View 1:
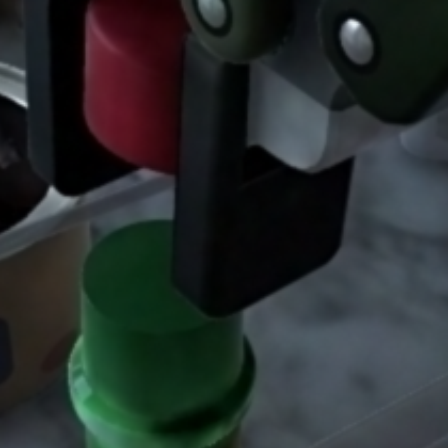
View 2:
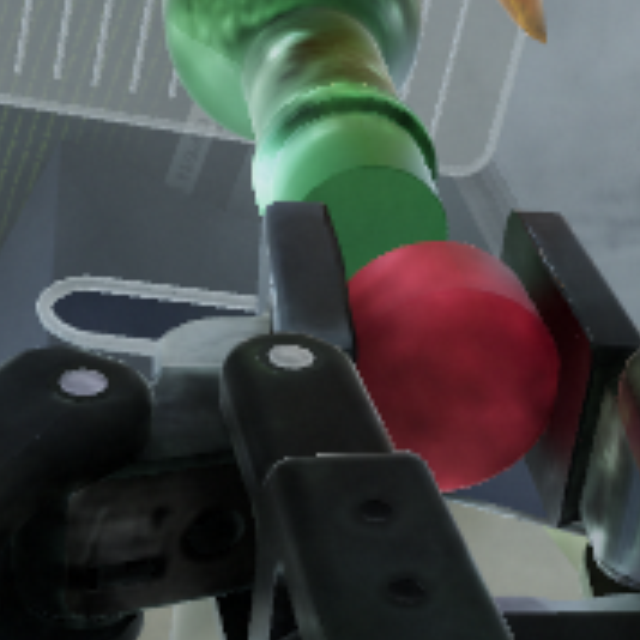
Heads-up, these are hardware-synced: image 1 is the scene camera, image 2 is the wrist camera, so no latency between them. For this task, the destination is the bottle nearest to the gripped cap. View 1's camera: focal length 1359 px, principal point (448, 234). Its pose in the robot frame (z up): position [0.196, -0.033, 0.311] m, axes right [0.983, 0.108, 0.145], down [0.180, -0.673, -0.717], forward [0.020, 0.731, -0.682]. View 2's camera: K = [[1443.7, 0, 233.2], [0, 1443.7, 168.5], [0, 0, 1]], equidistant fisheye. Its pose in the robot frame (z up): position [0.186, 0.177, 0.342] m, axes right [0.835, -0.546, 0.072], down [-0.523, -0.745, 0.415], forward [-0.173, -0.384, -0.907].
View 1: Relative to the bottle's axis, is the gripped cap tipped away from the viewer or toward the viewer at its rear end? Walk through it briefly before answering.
Leading end at (189, 115)
10 mm back along its center line: (195, 44)
If it were straight, that would be at (191, 46)
The difference has a component of 3.1 px away from the viewer
At about 5.29 px/mm, that's 3.1 / 5.29 = 0.6 mm
Its rear end leans asin(0.6 / 10) = 3° that way, so its leading end points toward the viewer
Final answer: away
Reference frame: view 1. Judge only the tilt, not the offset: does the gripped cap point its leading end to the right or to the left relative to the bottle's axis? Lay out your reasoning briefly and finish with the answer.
Leading end at (189, 115)
10 mm back along its center line: (195, 44)
If it were straight, that would be at (191, 46)
The difference has a component of 4.8 px to the right
At about 9.0 px/mm, that's 4.8 / 9.0 = 0.5 mm
Its rear end leans asin(0.5 / 10) = 3° that way, so its leading end points to the left
Final answer: left
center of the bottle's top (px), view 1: (163, 273)
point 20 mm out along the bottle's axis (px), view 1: (164, 158)
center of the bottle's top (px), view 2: (367, 241)
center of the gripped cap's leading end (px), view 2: (427, 339)
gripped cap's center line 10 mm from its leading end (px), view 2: (445, 381)
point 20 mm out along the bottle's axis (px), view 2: (394, 320)
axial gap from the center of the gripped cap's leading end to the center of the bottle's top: 27.4 mm
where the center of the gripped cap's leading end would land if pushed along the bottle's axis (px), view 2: (387, 227)
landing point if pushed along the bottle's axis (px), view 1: (186, 276)
